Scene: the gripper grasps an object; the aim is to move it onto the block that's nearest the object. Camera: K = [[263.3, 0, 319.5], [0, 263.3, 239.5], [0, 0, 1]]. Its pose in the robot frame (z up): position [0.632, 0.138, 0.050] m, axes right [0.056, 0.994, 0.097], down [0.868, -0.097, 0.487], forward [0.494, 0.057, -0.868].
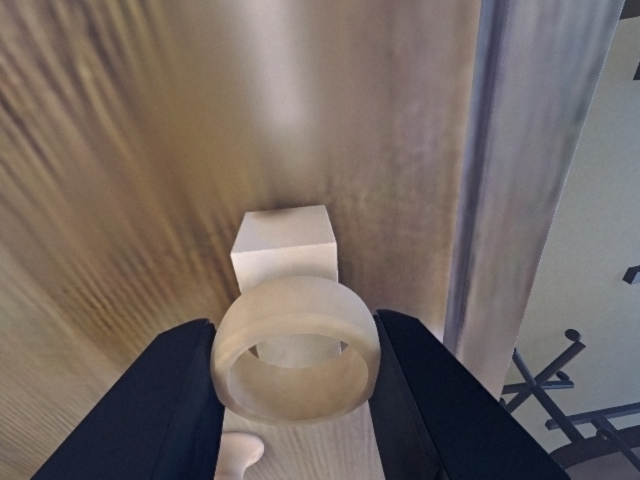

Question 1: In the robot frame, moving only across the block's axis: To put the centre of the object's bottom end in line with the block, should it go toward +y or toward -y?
-y

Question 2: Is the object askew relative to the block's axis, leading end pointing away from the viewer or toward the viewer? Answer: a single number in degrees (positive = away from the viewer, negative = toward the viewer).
0

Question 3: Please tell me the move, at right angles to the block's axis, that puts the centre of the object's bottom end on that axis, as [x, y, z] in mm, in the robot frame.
[7.9, -1.4, 0.0]

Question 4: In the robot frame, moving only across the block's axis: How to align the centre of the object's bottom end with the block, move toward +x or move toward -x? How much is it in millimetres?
8 mm +x

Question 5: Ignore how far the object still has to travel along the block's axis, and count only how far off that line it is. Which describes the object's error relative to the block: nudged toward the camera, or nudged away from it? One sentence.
It's nudged toward the camera.

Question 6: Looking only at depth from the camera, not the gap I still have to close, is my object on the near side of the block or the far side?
It's on the near side.

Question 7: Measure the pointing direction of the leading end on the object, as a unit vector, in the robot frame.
[0.00, 0.02, -1.00]

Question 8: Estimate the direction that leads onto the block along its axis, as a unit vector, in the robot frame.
[0.00, 0.00, -1.00]

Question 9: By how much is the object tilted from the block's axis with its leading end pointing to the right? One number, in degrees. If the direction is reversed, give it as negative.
1

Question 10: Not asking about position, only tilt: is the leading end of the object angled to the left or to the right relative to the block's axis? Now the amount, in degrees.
1° right
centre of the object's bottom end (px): [298, 331]
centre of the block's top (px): [295, 324]
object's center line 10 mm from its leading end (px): [299, 362]
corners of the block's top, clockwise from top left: [229, 253], [338, 242], [342, 374], [264, 384]
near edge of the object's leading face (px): [297, 272]
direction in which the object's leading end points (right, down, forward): [-0.08, -0.49, 0.87]
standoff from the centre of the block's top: 10 mm
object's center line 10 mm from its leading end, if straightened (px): [299, 362]
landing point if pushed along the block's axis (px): [297, 306]
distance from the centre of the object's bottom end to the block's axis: 8 mm
